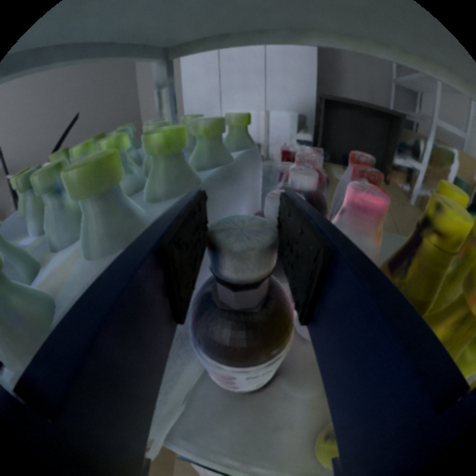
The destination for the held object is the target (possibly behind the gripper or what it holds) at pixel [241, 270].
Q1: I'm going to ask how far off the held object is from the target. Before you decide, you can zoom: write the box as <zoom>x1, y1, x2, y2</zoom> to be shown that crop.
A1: <zoom>180, 200, 300, 320</zoom>
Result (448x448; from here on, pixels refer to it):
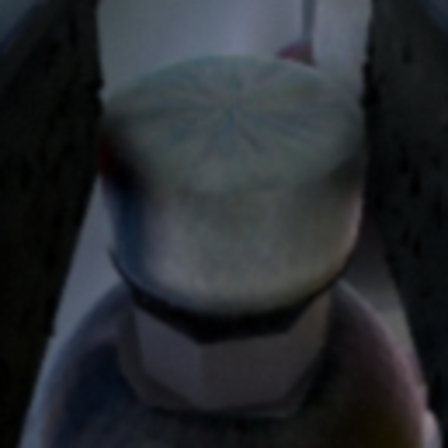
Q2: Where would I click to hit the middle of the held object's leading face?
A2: [230, 229]
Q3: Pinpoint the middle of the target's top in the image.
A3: [227, 262]
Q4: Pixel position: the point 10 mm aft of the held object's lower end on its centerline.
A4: [231, 166]
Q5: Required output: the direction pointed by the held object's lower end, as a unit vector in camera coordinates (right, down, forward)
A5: [0.01, 0.83, 0.55]
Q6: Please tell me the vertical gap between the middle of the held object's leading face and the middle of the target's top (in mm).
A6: 2.3
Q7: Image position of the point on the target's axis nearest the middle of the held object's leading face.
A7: [227, 250]
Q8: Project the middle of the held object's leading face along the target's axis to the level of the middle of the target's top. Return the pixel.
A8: [231, 242]
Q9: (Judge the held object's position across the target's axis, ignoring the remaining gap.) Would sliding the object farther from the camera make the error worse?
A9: Yes
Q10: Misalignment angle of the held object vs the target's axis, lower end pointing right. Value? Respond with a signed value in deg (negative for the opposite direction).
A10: -1
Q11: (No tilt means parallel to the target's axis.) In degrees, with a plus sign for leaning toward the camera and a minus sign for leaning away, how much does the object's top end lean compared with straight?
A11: -5°
